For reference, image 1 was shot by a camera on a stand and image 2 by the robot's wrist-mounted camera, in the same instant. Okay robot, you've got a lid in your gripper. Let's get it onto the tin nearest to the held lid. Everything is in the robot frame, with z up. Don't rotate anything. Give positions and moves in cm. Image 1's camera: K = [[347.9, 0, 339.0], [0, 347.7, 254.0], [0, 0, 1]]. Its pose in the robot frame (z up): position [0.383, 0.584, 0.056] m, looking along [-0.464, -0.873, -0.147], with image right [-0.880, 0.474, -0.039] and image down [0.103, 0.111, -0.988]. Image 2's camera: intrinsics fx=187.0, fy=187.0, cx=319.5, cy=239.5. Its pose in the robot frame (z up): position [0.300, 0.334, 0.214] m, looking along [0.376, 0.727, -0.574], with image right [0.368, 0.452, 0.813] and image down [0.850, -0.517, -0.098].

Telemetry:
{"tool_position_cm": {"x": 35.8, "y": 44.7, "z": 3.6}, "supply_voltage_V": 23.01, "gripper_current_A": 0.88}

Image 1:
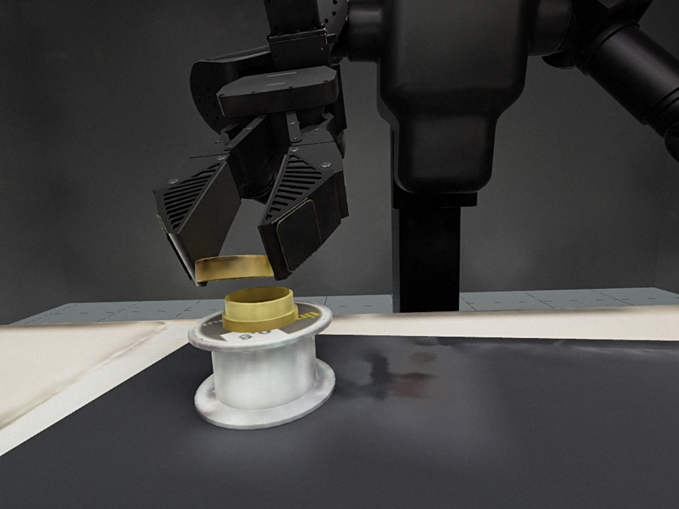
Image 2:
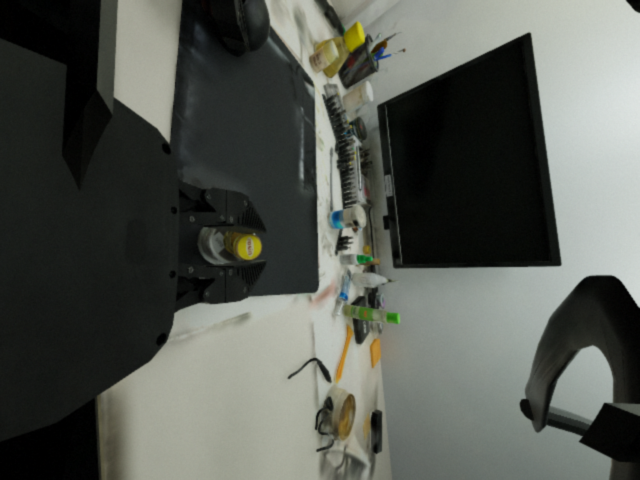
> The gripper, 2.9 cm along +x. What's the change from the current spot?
{"x": 2.9, "y": 0.0, "z": 0.0}
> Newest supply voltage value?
23.01 V
